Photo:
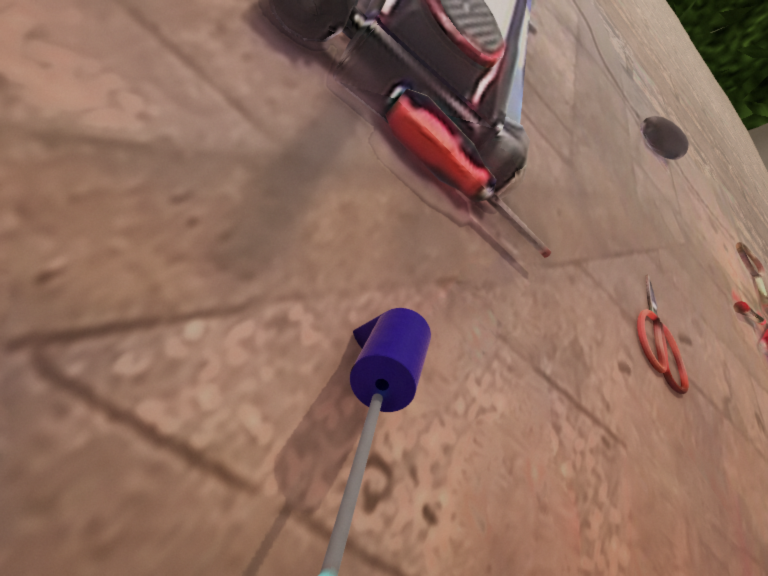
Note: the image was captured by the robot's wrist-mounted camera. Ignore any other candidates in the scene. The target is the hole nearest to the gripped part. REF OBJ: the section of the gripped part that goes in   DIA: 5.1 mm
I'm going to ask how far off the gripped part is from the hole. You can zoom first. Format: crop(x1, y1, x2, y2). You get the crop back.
crop(330, 340, 430, 440)
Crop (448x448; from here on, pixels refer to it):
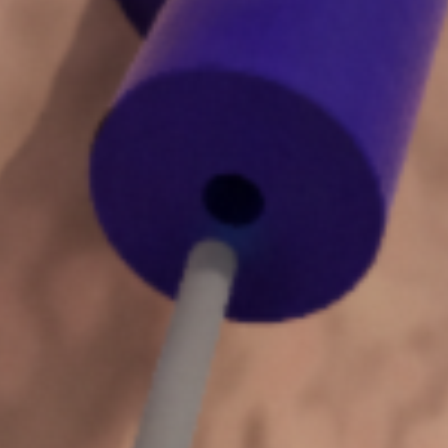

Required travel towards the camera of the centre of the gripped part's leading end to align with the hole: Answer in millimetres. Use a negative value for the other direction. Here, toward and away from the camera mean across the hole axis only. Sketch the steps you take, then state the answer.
Leading end at (213,260), hole at (233,200)
Gap along the axis ≈ 2.8 mm
Pushed straight in, it lands at (219,244)
Its miss has a component of 46.3 px away from the camera
Scale that way ≈ 7.32 px/mm
Offset = 46.3 / 7.32 = 6.3 mm
Final answer: 6.3

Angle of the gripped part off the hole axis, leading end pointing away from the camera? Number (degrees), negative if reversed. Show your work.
If it were straight, the gripped part would be seen about 40° from end-on
It's seen about 33° from end-on
Its tail end leans 40 - 33 = 7° towards the camera, so its leading end points away from the camera
Final answer: 7

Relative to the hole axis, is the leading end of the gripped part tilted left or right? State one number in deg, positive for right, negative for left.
-4

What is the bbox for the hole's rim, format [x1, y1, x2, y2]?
[202, 173, 263, 226]

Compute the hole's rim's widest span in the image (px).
64 px

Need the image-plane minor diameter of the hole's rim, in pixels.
51 px

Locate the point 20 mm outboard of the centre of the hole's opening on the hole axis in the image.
(185,316)

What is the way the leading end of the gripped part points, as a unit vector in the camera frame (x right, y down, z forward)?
[0.14, -0.31, 0.94]

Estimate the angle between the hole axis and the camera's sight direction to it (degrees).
38 degrees

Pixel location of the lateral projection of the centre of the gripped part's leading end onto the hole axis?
(226,215)
